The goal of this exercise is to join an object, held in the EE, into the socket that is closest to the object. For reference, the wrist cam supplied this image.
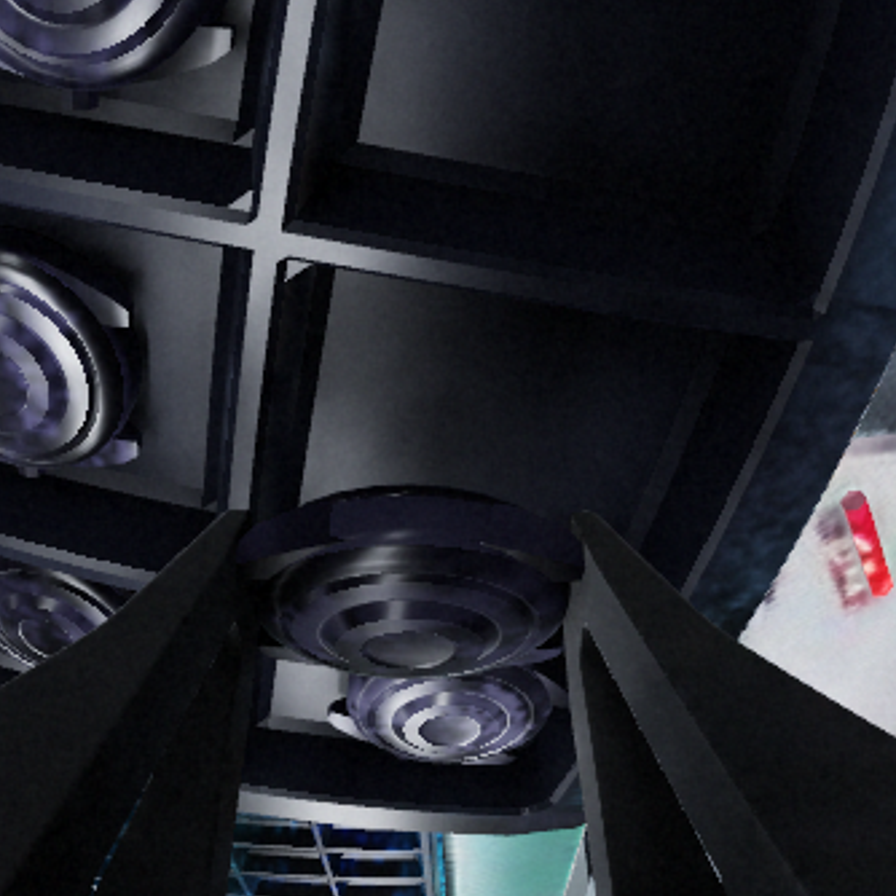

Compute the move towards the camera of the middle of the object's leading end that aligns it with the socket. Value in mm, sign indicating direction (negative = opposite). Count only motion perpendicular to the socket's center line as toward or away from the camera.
2.9
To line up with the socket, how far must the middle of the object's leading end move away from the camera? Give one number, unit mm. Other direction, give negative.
-2.9
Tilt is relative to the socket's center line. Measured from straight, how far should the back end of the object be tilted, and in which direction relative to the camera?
15°, toward the camera
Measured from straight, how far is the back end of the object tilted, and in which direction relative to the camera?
15°, away from the camera
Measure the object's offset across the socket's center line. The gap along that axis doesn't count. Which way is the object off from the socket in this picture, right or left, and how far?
Left, 13.1 mm
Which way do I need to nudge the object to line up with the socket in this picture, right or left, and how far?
Right, 13.1 mm
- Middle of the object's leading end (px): [410, 563]
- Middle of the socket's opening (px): [506, 494]
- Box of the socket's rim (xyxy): [242, 256, 810, 645]
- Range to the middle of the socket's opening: 11.9 cm
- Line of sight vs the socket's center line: 42 degrees
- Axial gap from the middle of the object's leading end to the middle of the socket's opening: 9.4 mm
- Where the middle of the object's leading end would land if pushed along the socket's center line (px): [411, 515]
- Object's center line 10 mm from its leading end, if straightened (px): [409, 620]
